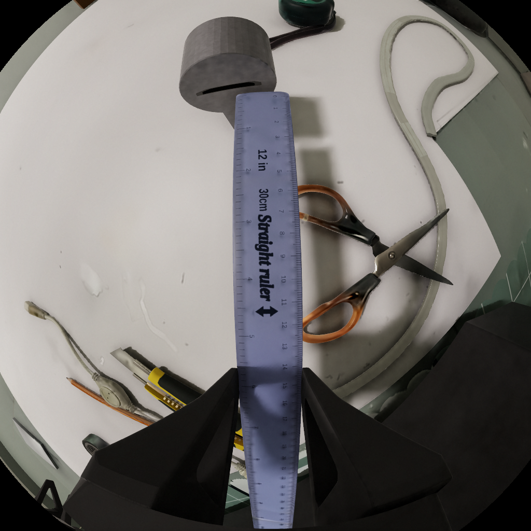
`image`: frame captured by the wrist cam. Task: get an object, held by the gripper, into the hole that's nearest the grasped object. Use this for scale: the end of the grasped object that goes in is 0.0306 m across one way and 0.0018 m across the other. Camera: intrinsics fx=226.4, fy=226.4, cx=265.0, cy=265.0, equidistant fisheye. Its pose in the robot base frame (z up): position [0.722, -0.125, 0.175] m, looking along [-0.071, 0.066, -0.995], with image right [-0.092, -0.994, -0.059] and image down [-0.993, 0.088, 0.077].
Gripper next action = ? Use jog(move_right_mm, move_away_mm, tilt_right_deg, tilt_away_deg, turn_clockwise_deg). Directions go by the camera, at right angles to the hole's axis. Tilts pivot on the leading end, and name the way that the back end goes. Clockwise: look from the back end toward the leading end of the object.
jog(-20.0, 3.0, 4, 6, -2)
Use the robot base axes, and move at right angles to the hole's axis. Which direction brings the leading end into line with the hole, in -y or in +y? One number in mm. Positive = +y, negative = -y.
20.2
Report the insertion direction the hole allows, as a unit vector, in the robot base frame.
[1.00, 0.00, 0.00]
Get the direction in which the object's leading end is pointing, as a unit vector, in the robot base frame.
[0.99, -0.06, -0.12]
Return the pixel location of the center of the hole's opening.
(227, 87)
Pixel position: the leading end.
(262, 92)
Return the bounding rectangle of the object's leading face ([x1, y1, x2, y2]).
[237, 91, 287, 95]
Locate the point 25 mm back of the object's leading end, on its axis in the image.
(263, 123)
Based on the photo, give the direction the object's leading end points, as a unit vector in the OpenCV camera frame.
[-0.03, -1.00, 0.04]
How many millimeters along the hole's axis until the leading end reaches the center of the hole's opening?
9.6 mm
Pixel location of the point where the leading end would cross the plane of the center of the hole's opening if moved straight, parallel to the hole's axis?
(260, 81)
